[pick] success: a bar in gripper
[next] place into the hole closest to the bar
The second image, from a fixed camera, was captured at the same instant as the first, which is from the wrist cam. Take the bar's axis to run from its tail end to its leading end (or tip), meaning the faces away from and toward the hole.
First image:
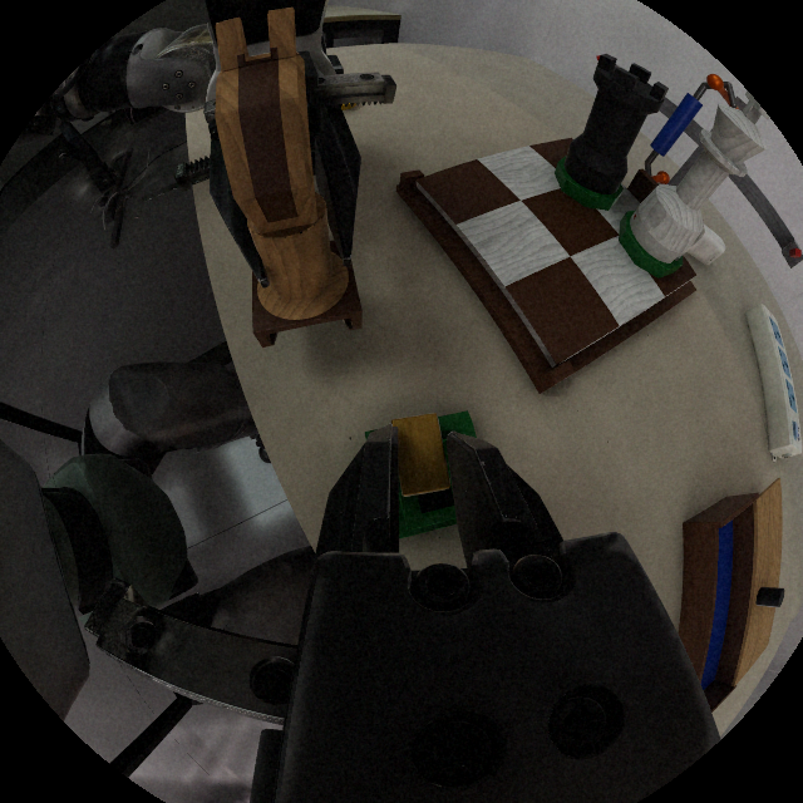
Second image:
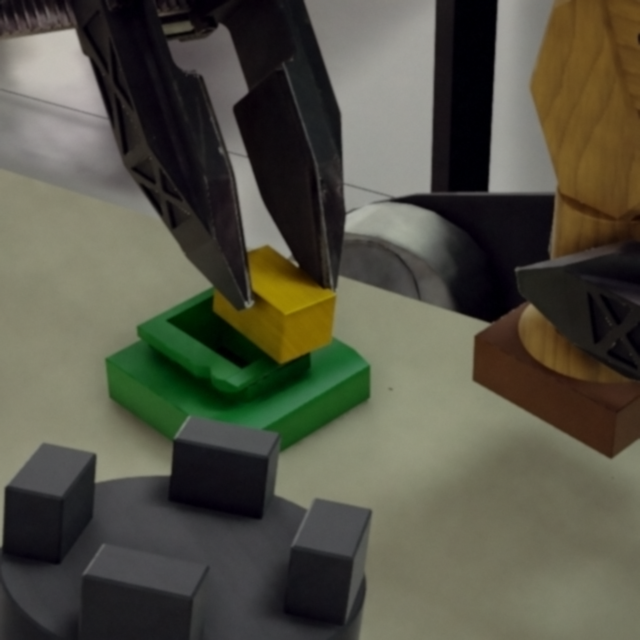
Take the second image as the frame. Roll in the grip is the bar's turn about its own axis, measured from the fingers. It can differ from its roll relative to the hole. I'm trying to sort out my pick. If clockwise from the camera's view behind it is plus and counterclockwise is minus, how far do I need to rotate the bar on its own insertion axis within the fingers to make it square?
9°

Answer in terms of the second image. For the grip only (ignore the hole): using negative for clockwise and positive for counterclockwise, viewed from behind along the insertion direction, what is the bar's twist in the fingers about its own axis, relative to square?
9°

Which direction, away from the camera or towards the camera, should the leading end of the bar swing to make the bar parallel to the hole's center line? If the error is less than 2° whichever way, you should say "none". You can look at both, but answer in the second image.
none

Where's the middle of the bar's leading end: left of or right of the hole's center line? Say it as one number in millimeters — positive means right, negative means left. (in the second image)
9.6

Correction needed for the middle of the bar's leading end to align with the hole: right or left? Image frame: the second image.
left

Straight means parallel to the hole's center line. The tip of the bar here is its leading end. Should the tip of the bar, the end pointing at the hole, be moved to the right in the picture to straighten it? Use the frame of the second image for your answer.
Yes

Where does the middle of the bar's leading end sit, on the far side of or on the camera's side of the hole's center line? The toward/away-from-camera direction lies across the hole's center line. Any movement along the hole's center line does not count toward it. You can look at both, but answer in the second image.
camera's side

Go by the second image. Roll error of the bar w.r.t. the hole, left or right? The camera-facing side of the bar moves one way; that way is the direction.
left

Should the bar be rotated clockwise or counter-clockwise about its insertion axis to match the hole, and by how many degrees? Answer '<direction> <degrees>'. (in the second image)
counter-clockwise 4
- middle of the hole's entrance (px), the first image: (436, 477)
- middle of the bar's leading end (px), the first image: (418, 459)
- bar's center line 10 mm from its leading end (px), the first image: (419, 454)
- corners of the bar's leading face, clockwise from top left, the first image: (391, 428), (432, 422), (445, 489), (402, 497)
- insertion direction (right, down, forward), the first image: [-0.10, 0.27, 0.96]
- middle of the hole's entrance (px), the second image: (230, 329)
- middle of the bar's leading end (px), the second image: (271, 328)
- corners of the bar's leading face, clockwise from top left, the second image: (210, 311), (263, 291), (333, 344), (279, 366)
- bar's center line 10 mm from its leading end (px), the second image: (274, 292)
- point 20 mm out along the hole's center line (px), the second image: (226, 257)
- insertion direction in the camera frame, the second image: [0.01, 0.82, 0.57]
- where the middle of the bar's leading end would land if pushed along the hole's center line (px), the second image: (271, 333)
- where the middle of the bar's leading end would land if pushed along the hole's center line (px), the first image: (417, 459)

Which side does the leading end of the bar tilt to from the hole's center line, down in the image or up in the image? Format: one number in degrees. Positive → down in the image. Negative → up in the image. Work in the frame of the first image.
3

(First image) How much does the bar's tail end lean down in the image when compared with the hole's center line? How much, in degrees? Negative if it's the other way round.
-3
